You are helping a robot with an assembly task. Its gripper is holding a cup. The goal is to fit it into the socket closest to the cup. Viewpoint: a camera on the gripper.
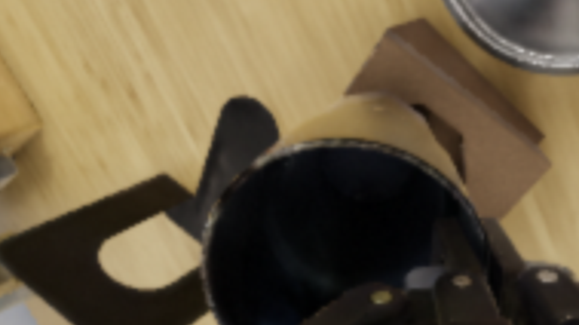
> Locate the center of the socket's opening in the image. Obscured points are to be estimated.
x=403, y=168
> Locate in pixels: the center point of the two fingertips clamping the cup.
x=462, y=245
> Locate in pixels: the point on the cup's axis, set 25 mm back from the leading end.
x=368, y=165
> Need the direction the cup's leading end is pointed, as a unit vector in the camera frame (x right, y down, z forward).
[0.10, -0.48, 0.87]
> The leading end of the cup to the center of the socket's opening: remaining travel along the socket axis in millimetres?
Hard to tell at this size: about 0 to 13 mm. A closer look would help.
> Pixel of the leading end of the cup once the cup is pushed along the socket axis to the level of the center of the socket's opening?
x=372, y=146
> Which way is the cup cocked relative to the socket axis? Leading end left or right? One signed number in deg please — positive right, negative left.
1
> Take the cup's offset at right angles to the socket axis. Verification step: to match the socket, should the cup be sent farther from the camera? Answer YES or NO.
YES
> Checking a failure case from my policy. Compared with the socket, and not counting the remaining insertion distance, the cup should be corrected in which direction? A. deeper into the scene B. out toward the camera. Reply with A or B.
A
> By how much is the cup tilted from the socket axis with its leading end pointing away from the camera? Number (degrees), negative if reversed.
0
